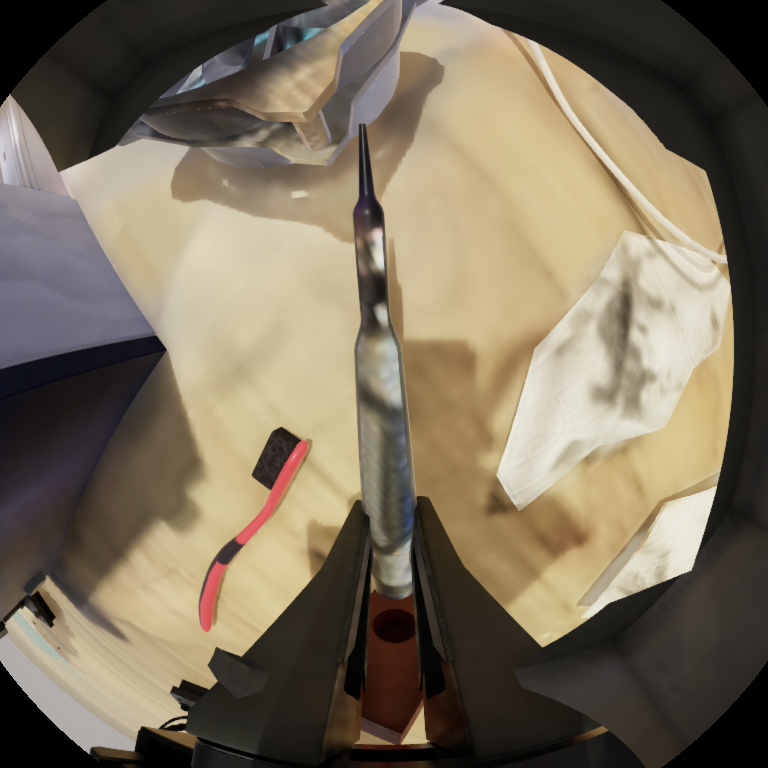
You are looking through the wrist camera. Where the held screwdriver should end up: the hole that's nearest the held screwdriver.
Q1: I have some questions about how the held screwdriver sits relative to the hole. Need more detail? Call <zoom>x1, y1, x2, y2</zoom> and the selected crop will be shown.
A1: <zoom>290, 400, 560, 670</zoom>
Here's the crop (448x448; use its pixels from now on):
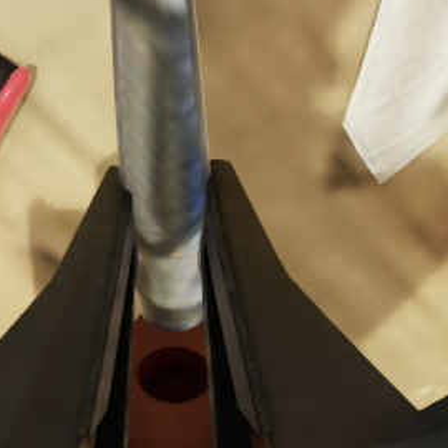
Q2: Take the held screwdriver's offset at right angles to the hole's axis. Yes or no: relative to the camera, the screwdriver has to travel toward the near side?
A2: Yes
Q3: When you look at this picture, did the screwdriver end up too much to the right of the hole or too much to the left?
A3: left
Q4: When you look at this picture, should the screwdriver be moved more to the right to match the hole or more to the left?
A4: right
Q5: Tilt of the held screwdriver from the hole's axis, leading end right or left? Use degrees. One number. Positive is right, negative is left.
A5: 3
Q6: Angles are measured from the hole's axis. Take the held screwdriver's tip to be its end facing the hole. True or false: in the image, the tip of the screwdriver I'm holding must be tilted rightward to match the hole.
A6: False
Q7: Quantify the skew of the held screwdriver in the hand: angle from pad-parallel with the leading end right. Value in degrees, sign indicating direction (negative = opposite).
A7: 3
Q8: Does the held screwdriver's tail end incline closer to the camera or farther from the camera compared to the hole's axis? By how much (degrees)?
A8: Closer, 12°
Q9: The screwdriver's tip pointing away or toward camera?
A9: away
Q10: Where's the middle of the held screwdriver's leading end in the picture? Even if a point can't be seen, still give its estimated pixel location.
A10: (174, 302)
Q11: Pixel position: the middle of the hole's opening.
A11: (174, 373)
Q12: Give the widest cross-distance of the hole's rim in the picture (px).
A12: 75 px
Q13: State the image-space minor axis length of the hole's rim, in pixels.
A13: 56 px
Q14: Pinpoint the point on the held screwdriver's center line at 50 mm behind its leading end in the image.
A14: (163, 157)
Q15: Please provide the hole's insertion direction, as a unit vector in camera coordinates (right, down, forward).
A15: [0.00, 0.97, 0.22]
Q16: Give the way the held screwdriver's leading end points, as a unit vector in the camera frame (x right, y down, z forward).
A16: [0.06, 0.91, 0.42]
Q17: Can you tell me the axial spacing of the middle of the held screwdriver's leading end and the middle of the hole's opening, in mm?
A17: 26.7 mm
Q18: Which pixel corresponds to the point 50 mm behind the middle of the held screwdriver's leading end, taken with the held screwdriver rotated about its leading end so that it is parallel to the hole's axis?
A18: (180, 124)
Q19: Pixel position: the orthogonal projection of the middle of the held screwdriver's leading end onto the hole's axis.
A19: (177, 311)
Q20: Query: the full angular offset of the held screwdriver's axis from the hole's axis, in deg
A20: 12°
